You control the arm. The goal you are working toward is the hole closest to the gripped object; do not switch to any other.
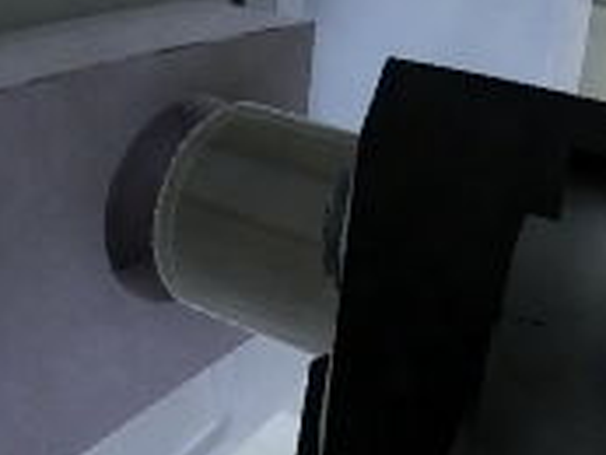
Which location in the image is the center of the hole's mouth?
(185, 201)
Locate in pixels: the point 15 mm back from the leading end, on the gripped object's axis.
(268, 220)
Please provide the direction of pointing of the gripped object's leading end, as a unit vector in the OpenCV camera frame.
[-0.93, -0.33, 0.17]
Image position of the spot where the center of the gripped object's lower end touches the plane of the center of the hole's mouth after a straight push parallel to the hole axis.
(195, 194)
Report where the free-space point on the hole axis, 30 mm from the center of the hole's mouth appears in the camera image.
(299, 244)
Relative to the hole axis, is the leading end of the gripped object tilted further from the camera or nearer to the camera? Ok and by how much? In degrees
9 deg nearer
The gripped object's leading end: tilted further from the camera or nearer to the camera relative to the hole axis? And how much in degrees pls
9 deg nearer
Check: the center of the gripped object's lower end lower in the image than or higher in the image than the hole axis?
higher
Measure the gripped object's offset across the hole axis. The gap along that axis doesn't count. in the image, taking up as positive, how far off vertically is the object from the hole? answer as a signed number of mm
+2.0 mm
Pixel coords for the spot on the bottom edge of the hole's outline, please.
(149, 302)
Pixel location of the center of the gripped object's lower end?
(207, 199)
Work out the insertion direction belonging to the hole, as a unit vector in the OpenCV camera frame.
[-0.89, -0.33, 0.32]
